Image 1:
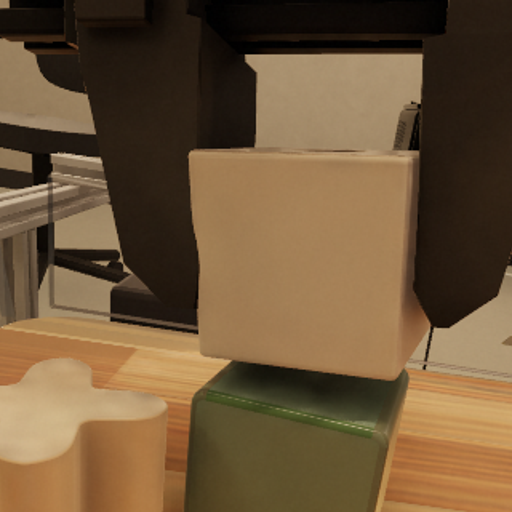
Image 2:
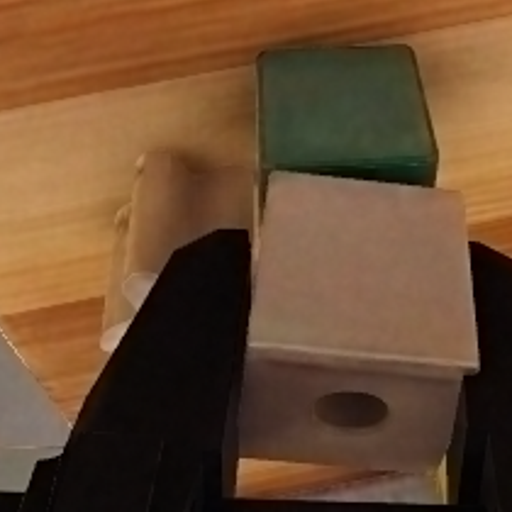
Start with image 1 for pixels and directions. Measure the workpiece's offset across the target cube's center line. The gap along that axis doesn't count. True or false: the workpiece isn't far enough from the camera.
False
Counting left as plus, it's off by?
-1.0 mm
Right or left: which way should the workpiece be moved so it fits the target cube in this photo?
left
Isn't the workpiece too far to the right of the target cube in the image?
Yes
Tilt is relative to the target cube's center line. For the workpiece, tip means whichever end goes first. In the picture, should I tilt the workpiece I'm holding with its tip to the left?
Yes
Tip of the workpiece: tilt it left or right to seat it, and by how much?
Left by 8°
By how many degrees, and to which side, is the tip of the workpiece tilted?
8° to the right
